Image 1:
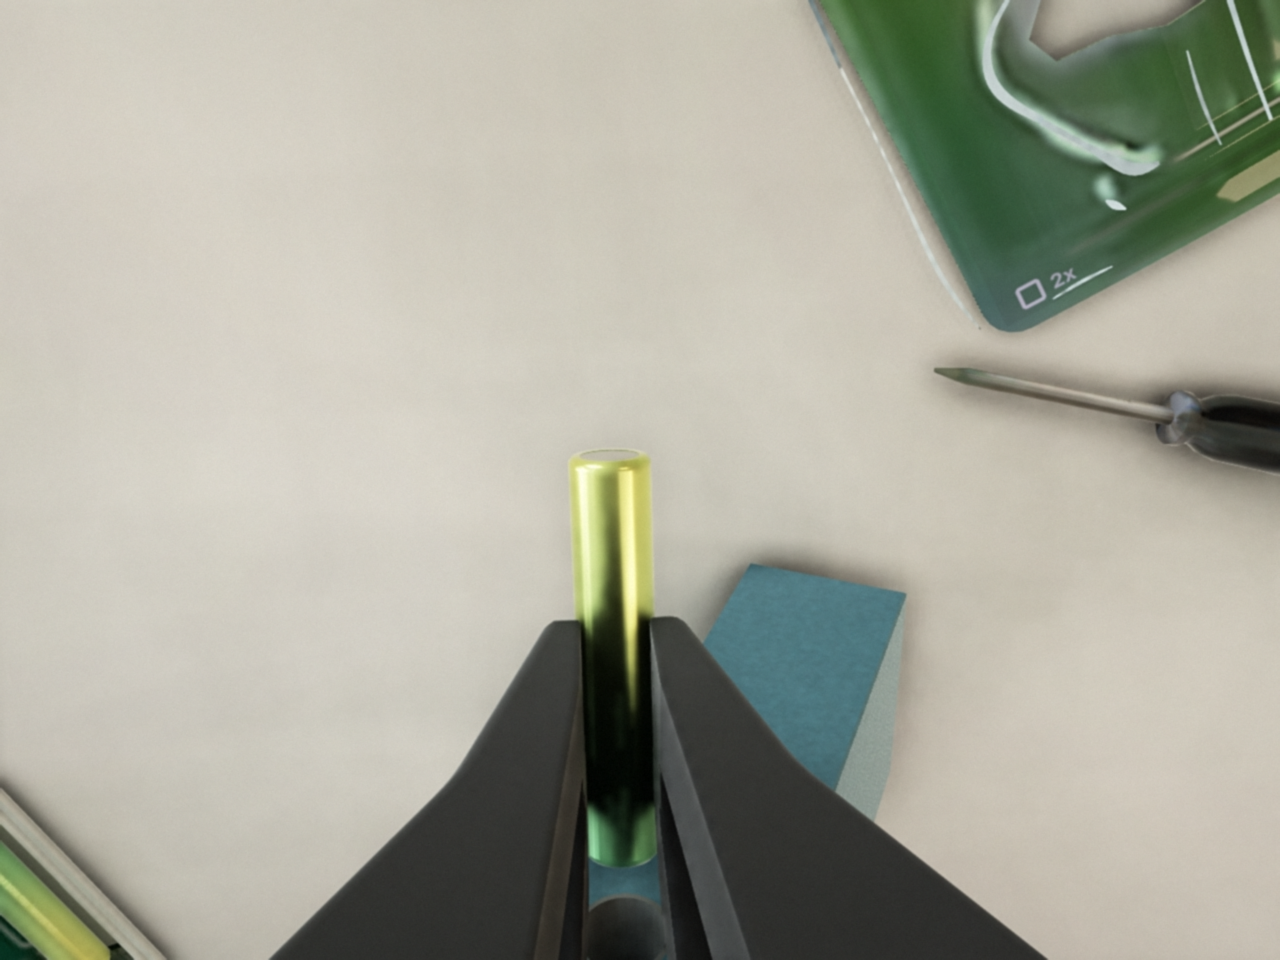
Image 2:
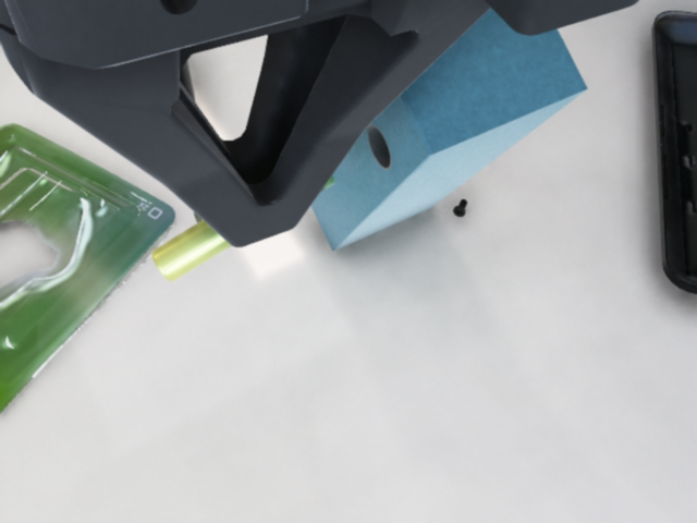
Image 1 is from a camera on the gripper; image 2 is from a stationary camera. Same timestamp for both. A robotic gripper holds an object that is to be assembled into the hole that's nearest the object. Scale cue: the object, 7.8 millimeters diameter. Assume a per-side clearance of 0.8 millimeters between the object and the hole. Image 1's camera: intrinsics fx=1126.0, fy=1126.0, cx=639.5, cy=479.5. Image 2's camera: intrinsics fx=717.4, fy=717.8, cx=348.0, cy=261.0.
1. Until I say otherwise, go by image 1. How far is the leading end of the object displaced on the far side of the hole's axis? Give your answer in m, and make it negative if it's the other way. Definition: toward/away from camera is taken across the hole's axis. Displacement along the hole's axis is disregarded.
-0.0004
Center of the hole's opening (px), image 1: (623, 933)
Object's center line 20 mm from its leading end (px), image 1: (616, 670)
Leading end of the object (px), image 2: (329, 164)
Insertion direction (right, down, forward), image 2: [0.88, -0.40, 0.27]
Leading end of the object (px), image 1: (622, 856)
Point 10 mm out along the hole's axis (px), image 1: (618, 866)
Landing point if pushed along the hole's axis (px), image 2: (378, 144)
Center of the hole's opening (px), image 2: (379, 147)
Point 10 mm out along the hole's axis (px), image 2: (338, 164)
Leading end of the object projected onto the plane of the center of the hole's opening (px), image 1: (627, 936)
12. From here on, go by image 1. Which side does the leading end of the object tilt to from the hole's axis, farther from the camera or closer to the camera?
Closer
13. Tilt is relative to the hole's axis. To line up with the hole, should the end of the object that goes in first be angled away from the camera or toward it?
away
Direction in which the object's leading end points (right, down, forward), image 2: [0.85, -0.52, 0.01]
